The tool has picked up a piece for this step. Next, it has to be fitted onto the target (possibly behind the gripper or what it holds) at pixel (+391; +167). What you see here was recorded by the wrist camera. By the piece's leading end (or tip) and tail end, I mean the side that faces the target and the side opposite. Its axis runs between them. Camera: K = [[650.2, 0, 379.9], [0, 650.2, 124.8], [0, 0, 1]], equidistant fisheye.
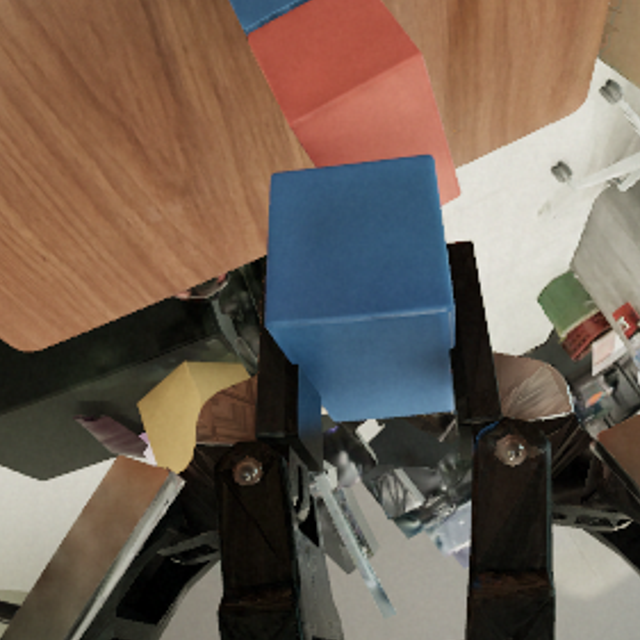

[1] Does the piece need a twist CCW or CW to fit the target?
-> It needs an 8° twist CCW.

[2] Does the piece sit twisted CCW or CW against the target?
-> It sits twisted 8° CW.

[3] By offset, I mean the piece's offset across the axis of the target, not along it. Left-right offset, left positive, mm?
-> 12.2 mm

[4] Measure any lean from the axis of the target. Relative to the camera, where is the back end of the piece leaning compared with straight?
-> Toward the camera

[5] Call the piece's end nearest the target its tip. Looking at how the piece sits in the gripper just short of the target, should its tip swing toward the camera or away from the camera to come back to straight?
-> Its tip should swing 6° toward the camera.

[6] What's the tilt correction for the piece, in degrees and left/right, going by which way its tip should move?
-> 21° left

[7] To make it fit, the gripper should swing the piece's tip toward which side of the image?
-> Left

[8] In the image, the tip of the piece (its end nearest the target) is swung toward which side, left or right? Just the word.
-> right
